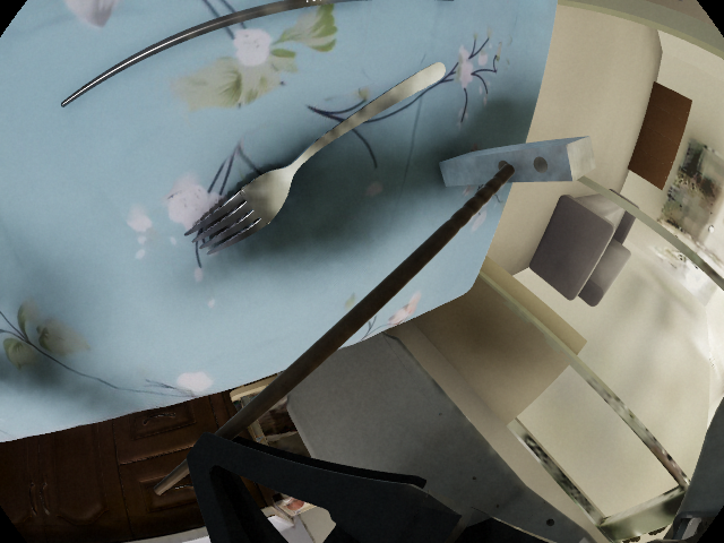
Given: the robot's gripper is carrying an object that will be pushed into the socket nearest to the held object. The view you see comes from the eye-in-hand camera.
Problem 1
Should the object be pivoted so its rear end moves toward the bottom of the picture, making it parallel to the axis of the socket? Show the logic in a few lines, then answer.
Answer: Leading end at [509, 169]
50 mm back along its center line: [468, 210]
If it were straight, that would be at [453, 192]
The difference has a component of 22.0 px toward the bottom of the picture
At about 2.01 px/mm, that's 22.0 / 2.01 = 10.9 mm
Its rear end leans asin(10.9 / 50) = 13° that way, so its leading end points toward the top of the picture
So: No
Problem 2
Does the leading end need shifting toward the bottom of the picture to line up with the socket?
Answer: No
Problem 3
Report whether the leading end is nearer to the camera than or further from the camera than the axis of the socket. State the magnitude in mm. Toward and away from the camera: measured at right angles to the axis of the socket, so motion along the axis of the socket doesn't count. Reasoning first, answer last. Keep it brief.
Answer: Leading end at [509, 169], socket at [504, 167]
Gap along the axis ≈ 3.6 mm
Pushed straight in, it lands at [512, 167]
Its miss has a component of 7.9 px nearer to the camera
Scale that way ≈ 1.2 px/mm
Offset = 7.9 / 1.2 = 6.6 mm
So: Nearer, 6.6 mm
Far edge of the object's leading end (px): [505, 171]
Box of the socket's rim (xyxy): [498, 160, 510, 175]
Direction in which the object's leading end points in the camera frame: [0.71, -0.62, 0.34]
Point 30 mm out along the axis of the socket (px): [473, 179]
